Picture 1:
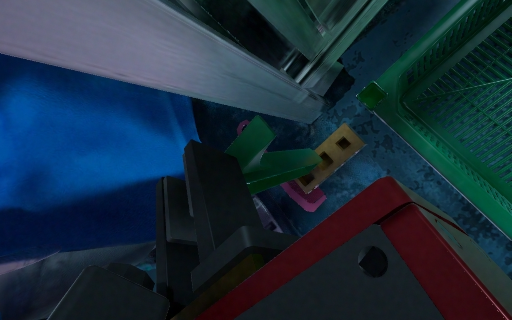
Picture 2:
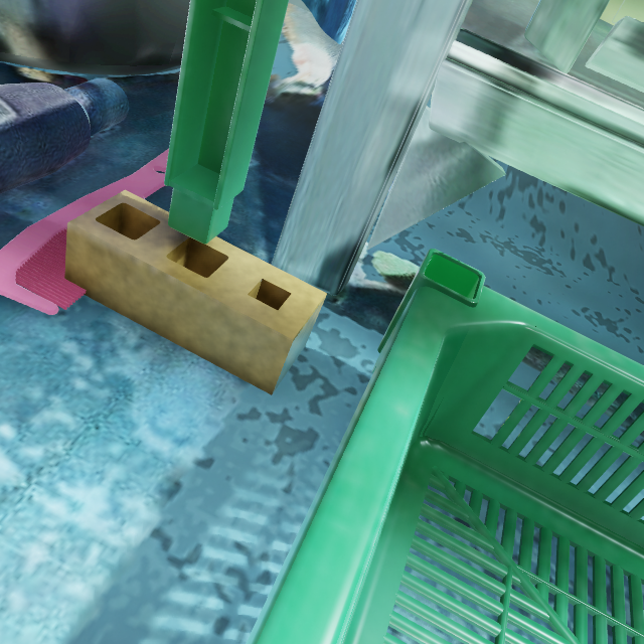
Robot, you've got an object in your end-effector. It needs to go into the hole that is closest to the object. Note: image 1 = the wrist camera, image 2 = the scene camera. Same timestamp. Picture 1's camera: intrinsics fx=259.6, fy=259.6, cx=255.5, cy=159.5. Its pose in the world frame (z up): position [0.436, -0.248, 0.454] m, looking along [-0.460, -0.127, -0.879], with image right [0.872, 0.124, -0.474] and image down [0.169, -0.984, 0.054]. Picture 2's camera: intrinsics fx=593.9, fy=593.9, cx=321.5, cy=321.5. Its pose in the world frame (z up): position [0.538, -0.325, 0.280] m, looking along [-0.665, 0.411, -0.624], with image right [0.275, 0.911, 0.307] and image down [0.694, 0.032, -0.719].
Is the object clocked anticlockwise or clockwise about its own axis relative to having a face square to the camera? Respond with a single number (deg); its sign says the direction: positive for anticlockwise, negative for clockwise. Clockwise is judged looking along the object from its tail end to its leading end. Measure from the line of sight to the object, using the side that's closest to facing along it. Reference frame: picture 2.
-24.7

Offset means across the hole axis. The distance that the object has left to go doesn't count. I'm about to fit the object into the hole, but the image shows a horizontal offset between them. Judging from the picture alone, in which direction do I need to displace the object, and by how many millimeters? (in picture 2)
Right, 2.5 mm.

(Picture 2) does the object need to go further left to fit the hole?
no

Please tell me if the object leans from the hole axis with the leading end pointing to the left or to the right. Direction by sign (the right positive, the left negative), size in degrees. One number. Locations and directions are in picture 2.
+0.9

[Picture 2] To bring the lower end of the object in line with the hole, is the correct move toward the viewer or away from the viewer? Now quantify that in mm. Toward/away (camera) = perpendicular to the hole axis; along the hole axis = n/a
9.9 mm toward

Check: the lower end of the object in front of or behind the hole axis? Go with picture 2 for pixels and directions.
behind
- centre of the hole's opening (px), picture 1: [323, 161]
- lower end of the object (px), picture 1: [313, 159]
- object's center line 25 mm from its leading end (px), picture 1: [307, 161]
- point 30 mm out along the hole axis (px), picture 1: [316, 162]
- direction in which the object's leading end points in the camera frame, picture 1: [0.48, -0.07, 0.87]
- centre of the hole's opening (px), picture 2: [198, 256]
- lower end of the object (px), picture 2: [197, 227]
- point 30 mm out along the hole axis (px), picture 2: [214, 186]
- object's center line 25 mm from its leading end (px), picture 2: [209, 167]
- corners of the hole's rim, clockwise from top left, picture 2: [164, 256], [190, 236], [230, 257], [207, 278]
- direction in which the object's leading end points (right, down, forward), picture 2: [-0.29, 0.72, 0.63]
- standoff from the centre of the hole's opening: 5.8 mm
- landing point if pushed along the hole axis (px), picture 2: [195, 240]
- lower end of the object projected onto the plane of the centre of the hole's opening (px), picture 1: [315, 159]
